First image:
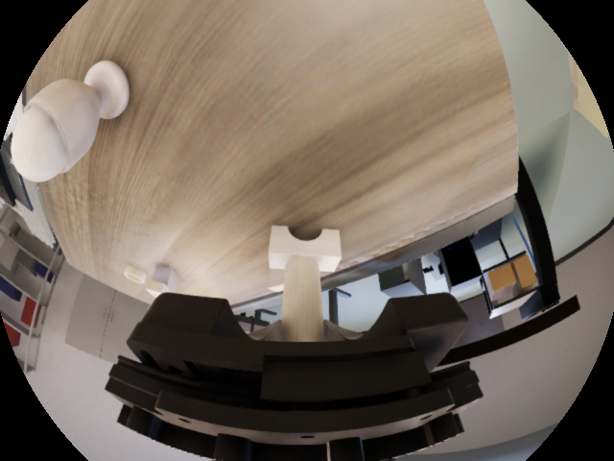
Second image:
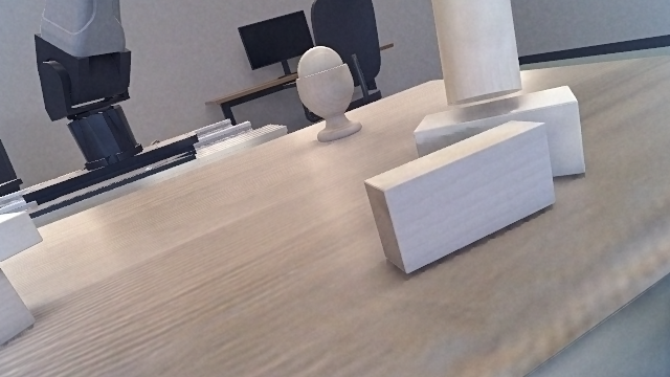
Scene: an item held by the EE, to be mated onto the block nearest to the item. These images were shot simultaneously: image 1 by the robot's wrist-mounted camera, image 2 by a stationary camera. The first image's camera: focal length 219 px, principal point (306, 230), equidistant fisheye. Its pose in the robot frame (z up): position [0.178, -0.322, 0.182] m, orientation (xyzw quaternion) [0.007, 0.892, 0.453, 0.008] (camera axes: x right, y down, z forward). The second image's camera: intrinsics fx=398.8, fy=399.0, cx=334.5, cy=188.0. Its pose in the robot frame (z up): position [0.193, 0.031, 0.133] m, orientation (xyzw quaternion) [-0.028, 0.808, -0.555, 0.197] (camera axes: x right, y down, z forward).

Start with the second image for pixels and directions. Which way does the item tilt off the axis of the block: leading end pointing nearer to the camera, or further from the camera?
Nearer

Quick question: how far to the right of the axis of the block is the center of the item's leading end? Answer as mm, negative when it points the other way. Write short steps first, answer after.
Leading end at (483, 97), block at (489, 108)
Gap along the axis ≈ 5.2 mm
Pushed straight on, it lands at (485, 109)
Its miss has a component of 3.9 px to the left
Scale that way ≈ 2.53 px/mm
Offset = 3.9 / 2.53 = 1.5 mm
=> -1.5
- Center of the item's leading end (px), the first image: (301, 268)
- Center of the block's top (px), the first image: (303, 263)
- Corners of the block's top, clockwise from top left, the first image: (267, 252), (342, 257), (334, 272), (269, 268)
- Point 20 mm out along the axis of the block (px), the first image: (303, 284)
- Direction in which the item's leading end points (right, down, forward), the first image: [-0.02, -0.62, 0.78]
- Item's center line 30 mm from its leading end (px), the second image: (473, 26)
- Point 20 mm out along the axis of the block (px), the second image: (481, 61)
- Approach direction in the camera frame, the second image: [0.29, 0.91, 0.31]
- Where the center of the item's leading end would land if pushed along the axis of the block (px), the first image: (302, 263)

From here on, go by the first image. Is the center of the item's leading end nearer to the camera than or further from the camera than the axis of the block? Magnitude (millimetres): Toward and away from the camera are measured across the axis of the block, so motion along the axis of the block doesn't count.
Further, 0.1 mm

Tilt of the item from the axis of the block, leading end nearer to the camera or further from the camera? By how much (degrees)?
Further, 15°
